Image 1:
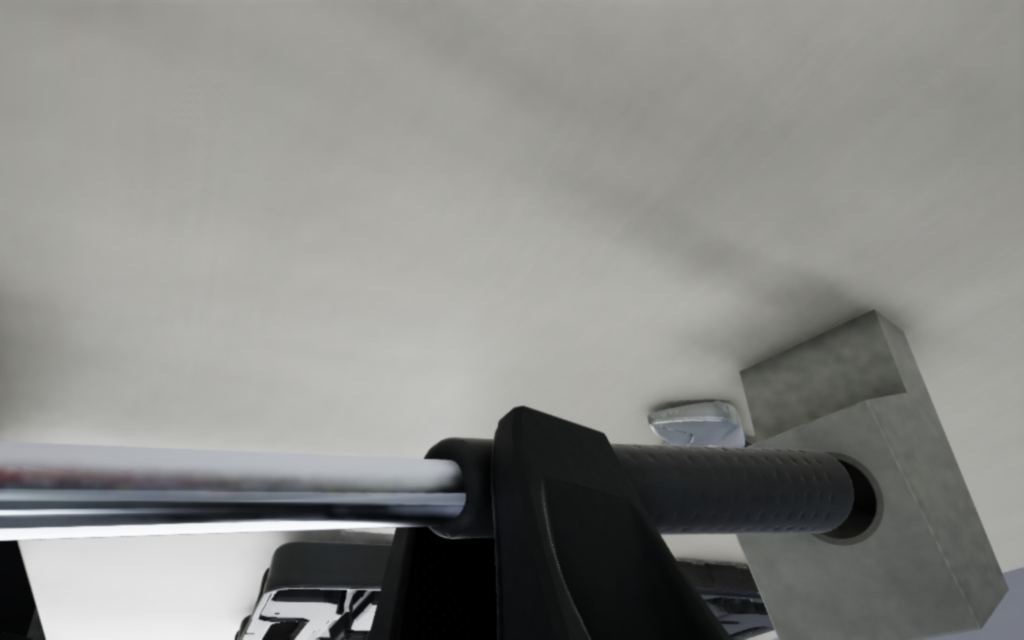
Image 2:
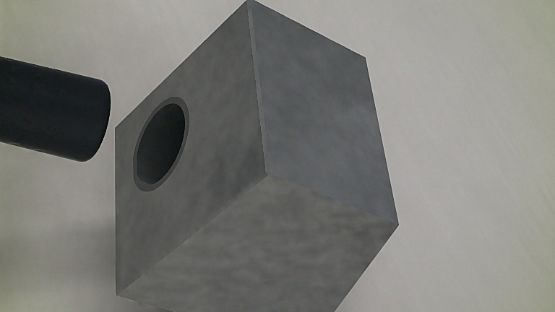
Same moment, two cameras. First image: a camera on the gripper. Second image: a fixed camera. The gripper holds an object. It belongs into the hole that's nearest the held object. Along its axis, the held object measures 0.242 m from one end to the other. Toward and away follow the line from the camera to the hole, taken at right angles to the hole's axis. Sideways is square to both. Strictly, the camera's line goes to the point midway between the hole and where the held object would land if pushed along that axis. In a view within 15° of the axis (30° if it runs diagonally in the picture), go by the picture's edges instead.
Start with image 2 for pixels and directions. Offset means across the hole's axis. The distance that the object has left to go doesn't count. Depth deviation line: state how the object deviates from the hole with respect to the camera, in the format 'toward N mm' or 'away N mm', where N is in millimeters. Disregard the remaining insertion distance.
away 5 mm

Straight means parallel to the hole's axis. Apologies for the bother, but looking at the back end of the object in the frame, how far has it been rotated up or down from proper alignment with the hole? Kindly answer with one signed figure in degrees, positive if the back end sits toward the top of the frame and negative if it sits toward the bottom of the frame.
-7°

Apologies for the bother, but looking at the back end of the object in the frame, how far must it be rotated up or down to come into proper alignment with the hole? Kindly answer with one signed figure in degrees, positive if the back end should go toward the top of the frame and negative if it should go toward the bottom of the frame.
+7°

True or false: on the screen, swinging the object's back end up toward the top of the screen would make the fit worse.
False

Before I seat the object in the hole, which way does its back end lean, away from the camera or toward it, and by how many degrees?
Away from the camera, by 6 degrees.

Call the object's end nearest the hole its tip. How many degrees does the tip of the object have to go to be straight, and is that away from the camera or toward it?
6°, away from the camera

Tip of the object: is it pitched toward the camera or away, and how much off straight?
Toward, 6°
